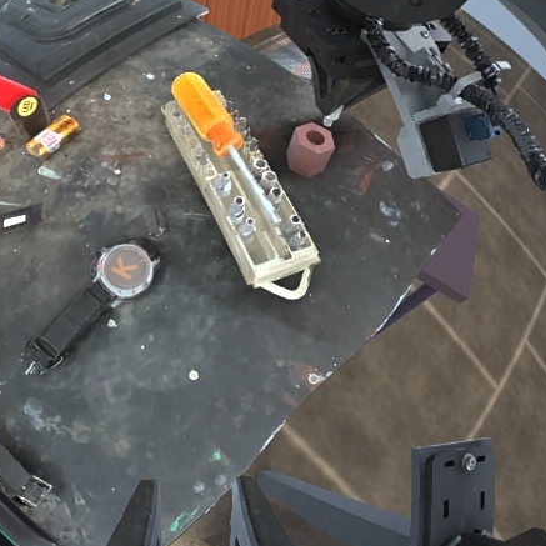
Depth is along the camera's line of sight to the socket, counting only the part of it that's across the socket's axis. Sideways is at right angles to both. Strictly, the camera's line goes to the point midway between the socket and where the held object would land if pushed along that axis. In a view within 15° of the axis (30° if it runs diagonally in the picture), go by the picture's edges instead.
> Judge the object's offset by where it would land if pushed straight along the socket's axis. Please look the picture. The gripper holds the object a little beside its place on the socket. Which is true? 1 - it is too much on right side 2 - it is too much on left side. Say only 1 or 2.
1

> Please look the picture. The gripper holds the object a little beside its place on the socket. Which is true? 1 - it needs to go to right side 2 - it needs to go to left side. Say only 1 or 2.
2

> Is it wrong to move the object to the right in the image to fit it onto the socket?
Yes

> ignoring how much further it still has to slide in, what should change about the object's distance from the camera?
make it farther

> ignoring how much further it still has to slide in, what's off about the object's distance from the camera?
it's too close
